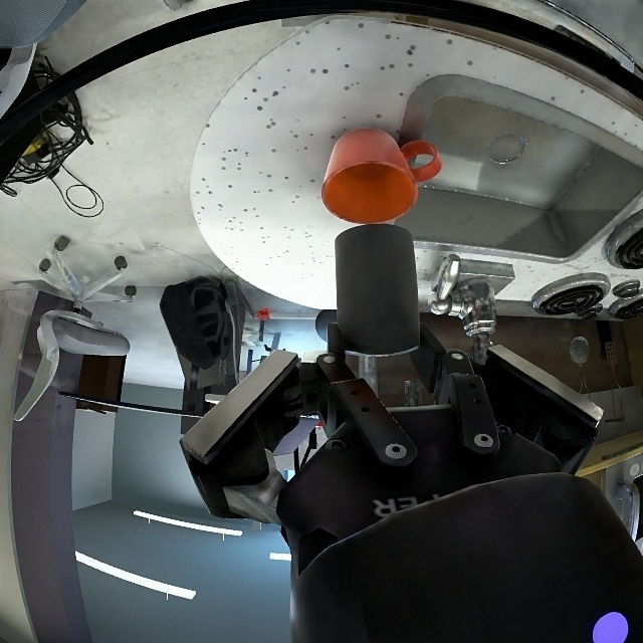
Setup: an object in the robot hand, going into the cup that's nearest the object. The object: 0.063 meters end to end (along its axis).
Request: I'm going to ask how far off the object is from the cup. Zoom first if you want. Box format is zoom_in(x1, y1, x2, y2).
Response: zoom_in(190, 140, 490, 440)
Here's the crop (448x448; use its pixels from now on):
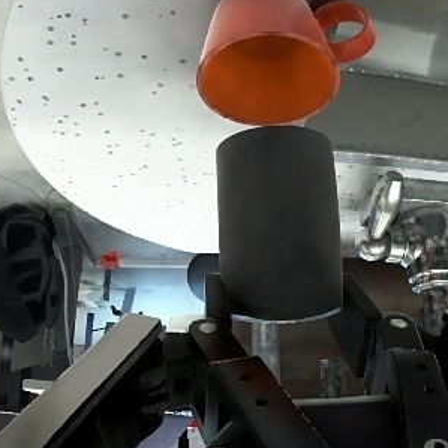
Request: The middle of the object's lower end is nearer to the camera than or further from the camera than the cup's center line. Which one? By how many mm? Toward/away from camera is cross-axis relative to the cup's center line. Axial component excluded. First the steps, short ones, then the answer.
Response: Leading end at (274, 149), cup at (268, 84)
Gap along the axis ≈ 31.9 mm
Pushed straight in, it lands at (269, 85)
Its miss has a component of 1.1 px further from the camera
Scale that way ≈ 1.63 px/mm
Offset = 1.1 / 1.63 = 0.7 mm
So: Further, 0.7 mm
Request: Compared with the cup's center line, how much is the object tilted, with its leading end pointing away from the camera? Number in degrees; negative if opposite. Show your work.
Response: If it were straight, the object would be seen about 56° from end-on
It's seen about 67° from end-on
Its rear end leans 67 - 56 = 11° further from the camera, so its leading end points nearer to the camera
So: -11
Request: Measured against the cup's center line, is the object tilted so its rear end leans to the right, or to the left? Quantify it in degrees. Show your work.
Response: Leading end at (274, 149)
50 mm back along its center line: (282, 285)
If it were straight, that would be at (280, 279)
The difference has a component of 1.4 px to the right
At about 2.98 px/mm, that's 1.4 / 2.98 = 0.5 mm
Its rear end leans asin(0.5 / 50) = 1° that way, so its leading end points to the left
So: Right, 1°
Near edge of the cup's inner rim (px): (264, 35)
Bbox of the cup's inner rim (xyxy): [202, 36, 335, 124]
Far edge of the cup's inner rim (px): (271, 124)
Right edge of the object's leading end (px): (332, 146)
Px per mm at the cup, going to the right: 2.5
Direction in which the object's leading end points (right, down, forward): [-0.02, -0.99, 0.15]
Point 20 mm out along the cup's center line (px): (271, 123)
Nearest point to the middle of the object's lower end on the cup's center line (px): (273, 148)
